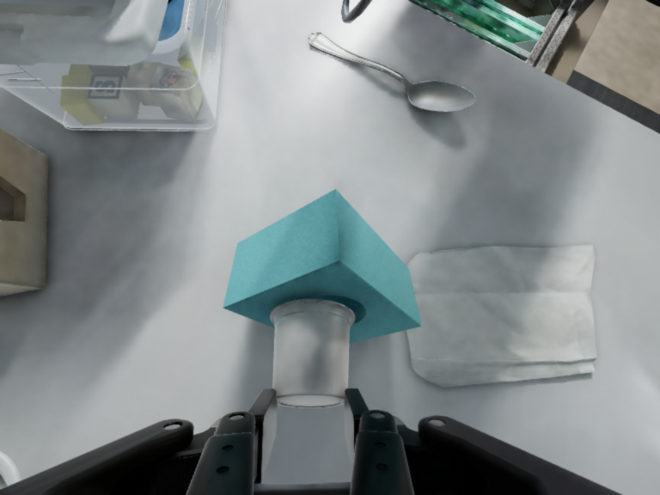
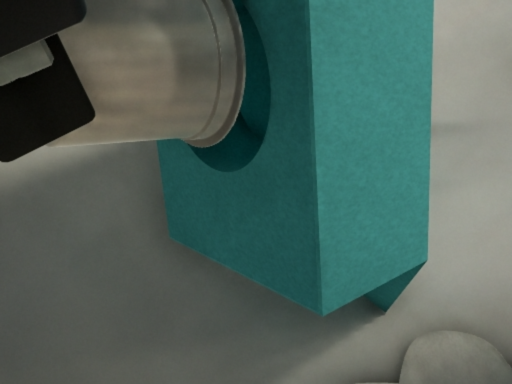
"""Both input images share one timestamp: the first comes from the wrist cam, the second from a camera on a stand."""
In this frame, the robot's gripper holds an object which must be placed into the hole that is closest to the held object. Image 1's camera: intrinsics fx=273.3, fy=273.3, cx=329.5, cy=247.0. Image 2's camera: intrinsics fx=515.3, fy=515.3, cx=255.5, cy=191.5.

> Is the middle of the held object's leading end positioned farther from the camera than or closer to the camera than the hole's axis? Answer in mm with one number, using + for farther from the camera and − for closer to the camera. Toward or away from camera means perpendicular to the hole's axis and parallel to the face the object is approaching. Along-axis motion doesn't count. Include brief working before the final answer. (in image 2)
Image 2: leading end at (192, 59), hole at (210, 81)
Image 1: leading end at (312, 318), hole at (322, 314)
Let g be the gap along the axis, d the offset away from image 2's camera, and s the offset downward in image 2
s ≈ -6.8 mm
In image 2 it looks 4.4 mm out along the axis: 0.84 g + 0.55 d + 0.01 s = 4.4
In image 1 it looks -5.9 mm across the axis (right is positive): -0.76 d + 0.65 s = -5.9
Solving: g = 4.0 mm, d = 1.9 mm
Answer: 1.9

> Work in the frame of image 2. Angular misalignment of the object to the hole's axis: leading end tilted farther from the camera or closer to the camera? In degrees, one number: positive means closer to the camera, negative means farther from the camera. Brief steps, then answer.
If it were straight, the object would be seen about 59° from end-on
It's seen about 58° from end-on
Its back end leans 59 - 58 = 1° closer to the camera, so its leading end points farther from the camera
Answer: -1

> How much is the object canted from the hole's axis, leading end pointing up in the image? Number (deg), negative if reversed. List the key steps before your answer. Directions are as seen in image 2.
Leading end at (192, 59)
30 mm back along its center line: (90, 65)
If it were straight, that would be at (90, 70)
The difference has a component of 4.6 px up in the image
At about 4.13 px/mm, that's 4.6 / 4.13 = 1.1 mm
Its back end leans asin(1.1 / 30) = 2° that way, so its leading end points down in the image
Answer: -2
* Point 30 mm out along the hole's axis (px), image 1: (323, 366)
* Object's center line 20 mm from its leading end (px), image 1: (311, 352)
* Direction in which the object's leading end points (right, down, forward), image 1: [-0.01, -0.78, 0.62]
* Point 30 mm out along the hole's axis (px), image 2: (113, 95)
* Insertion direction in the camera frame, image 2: [0.78, -0.24, 0.58]
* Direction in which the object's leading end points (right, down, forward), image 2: [0.78, -0.21, 0.59]
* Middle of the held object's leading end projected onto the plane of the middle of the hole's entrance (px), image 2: (204, 58)
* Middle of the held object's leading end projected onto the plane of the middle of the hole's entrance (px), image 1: (312, 312)

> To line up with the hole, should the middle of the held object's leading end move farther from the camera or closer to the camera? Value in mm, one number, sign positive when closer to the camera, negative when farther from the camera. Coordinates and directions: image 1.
-3.8

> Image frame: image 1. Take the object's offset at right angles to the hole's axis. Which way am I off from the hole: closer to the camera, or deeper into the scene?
Closer to the camera.

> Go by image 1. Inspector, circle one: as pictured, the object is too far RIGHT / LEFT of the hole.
Left

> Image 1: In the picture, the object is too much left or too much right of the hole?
Too much left
